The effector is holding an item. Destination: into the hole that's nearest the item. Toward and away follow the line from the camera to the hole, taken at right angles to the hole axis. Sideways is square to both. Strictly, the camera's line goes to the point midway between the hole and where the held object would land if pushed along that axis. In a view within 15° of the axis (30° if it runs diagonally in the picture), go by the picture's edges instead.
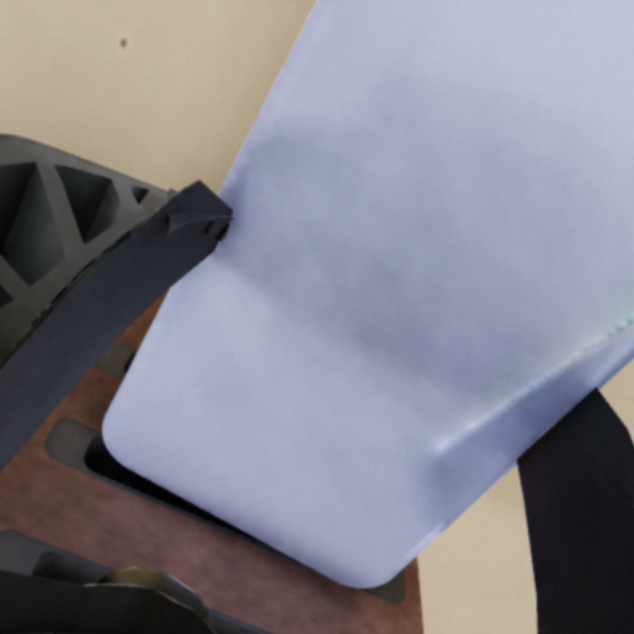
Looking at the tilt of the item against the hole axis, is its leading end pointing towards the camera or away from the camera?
away
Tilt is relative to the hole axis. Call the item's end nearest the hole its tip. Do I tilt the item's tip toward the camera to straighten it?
Yes.
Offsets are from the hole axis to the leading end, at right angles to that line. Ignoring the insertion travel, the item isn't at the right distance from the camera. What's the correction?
Move it farther from the camera.
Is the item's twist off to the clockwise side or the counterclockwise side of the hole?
clockwise
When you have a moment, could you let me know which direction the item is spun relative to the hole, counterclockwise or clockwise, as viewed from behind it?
Clockwise
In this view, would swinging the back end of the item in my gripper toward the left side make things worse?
No
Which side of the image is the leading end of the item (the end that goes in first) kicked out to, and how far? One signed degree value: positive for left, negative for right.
2°
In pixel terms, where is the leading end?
(236, 515)
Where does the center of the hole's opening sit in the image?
(236, 513)
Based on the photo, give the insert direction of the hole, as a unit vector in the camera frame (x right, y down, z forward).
[-0.44, 0.70, 0.56]
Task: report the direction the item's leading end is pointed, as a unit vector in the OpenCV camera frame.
[-0.45, 0.66, 0.60]
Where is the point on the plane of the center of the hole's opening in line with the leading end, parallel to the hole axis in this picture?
(232, 520)
